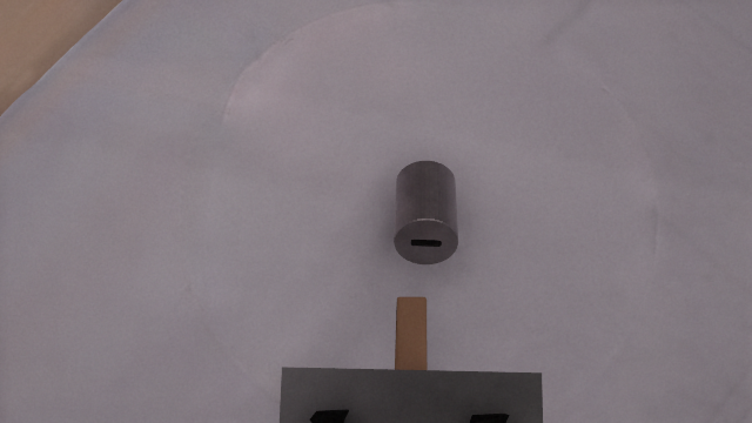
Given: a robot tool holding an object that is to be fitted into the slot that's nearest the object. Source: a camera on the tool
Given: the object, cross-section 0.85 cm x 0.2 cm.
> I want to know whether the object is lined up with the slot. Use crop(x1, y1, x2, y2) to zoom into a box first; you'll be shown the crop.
crop(320, 220, 510, 410)
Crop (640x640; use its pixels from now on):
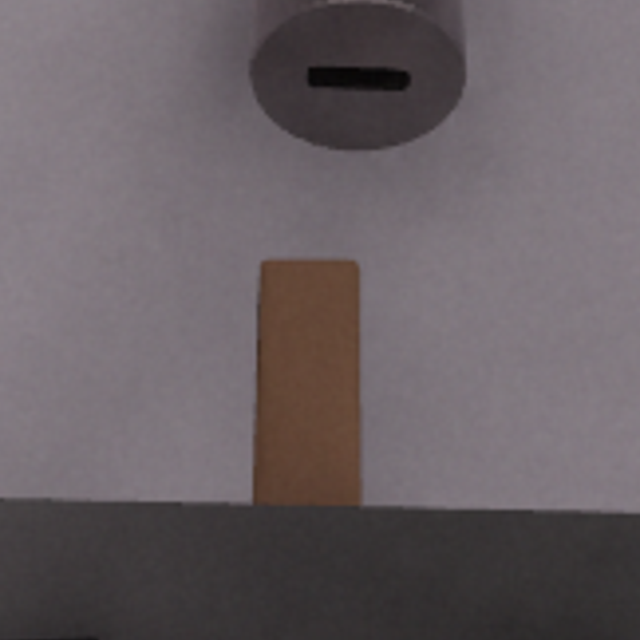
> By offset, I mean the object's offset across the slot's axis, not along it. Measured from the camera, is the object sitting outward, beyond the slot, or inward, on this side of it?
Outward
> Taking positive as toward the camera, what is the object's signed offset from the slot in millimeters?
-5.5 mm
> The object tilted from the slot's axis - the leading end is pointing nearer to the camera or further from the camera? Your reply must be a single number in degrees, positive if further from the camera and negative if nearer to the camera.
-1
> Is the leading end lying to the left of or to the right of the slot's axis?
left
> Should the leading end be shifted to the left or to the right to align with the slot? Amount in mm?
4.1 mm right
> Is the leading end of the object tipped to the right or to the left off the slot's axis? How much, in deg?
0 degrees
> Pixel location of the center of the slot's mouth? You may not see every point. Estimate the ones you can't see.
(357, 78)
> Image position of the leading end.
(309, 262)
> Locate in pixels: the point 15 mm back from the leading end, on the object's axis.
(308, 407)
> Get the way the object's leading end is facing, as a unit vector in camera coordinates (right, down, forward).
[0.04, -0.69, 0.72]
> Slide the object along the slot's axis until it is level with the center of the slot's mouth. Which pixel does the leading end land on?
(311, 121)
